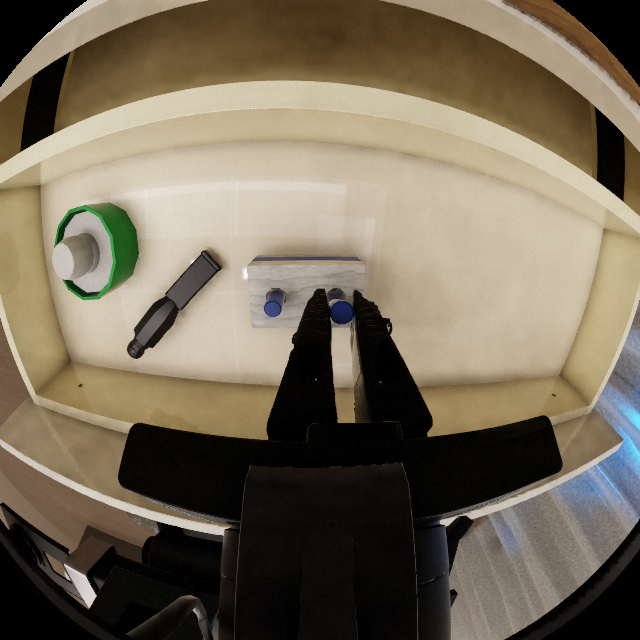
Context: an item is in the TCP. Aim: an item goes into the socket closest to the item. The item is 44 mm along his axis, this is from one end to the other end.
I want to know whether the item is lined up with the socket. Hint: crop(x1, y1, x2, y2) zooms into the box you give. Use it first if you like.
crop(300, 260, 400, 360)
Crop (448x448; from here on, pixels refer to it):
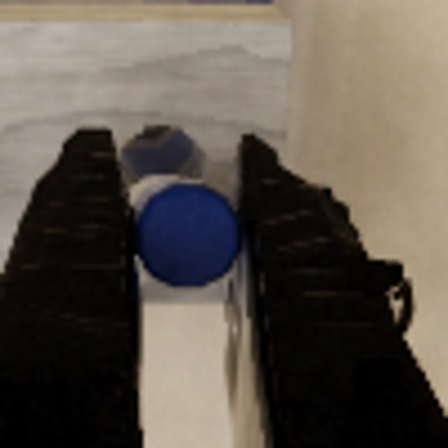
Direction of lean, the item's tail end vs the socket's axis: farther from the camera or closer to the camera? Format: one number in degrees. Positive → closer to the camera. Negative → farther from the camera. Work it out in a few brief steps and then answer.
If it were straight, the item would be seen about 22° from end-on
It's seen about 4° from end-on
Its tail end leans 22 - 4 = 18° closer to the camera, so its leading end points farther from the camera
So: 18
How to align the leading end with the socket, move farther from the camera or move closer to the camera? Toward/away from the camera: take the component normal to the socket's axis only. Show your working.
Leading end at [159, 213], socket at [161, 168]
Gap along the axis ≈ 6.7 mm
Pushed straight in, it lands at [154, 193]
Its miss has a component of 21.8 px farther from the camera
Scale that way ≈ 7.82 px/mm
Offset = 21.8 / 7.82 = 2.8 mm
So: Closer
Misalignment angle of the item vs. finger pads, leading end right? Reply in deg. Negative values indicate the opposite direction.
0
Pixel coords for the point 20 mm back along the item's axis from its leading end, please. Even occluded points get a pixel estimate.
[170, 221]
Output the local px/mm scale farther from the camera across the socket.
7.9
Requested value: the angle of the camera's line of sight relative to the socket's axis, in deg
20
